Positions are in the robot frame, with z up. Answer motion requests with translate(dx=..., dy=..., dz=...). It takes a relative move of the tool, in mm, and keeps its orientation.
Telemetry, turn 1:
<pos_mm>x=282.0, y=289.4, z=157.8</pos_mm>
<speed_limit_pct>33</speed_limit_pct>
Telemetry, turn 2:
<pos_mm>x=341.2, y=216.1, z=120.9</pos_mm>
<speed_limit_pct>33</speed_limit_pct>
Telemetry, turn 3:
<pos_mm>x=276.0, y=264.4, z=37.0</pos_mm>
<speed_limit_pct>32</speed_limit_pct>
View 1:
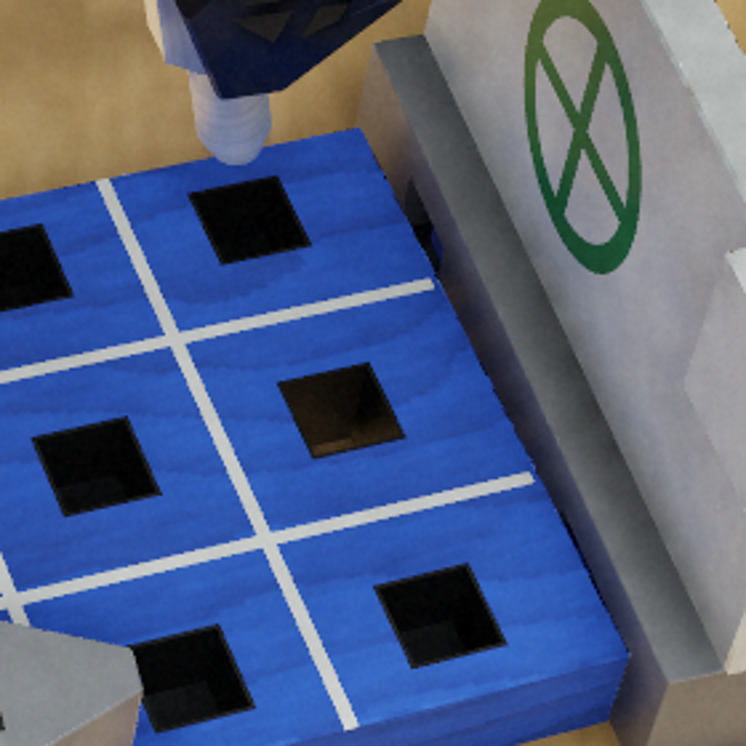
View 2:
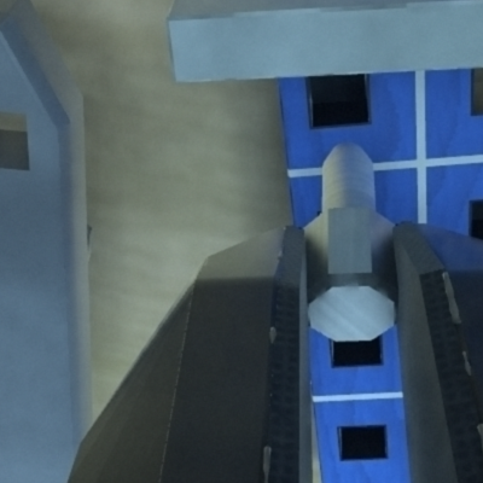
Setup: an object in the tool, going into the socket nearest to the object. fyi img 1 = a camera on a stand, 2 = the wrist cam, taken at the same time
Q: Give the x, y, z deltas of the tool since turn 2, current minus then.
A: x=-65.2, y=48.3, z=-83.9
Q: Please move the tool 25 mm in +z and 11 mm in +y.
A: translate(dx=0.0, dy=11.0, dz=25.0)
